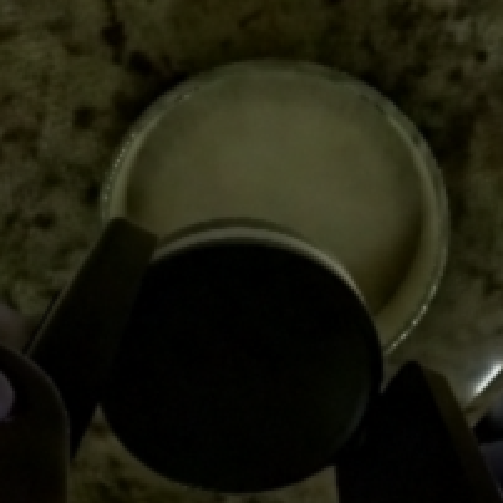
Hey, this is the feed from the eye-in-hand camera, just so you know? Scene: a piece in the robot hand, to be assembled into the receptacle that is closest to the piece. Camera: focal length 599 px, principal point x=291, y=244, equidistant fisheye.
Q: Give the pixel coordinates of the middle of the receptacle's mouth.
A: x=272, y=243

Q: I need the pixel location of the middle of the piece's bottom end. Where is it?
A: x=236, y=341

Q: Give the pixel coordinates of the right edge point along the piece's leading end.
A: x=362, y=345

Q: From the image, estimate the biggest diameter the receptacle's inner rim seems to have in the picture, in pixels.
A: 336

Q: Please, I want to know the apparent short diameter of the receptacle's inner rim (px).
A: 316

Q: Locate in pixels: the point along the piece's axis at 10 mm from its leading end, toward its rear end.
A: x=238, y=375

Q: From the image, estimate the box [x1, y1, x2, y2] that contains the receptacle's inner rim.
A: [105, 70, 440, 387]

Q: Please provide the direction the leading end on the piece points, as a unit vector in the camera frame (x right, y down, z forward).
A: [-0.12, -0.32, 0.94]

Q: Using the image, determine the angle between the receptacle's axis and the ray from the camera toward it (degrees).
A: 20.3

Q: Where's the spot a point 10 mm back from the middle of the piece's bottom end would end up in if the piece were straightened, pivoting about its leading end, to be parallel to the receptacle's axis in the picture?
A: x=231, y=376

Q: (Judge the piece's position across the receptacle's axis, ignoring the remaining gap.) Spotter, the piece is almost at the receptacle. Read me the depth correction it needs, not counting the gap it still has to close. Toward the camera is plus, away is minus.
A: +4 mm

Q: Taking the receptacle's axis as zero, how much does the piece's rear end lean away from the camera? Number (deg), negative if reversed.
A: -2.1

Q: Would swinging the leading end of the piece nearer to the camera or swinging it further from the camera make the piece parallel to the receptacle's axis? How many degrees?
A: 2.1° nearer

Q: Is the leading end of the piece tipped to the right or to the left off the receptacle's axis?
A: Left
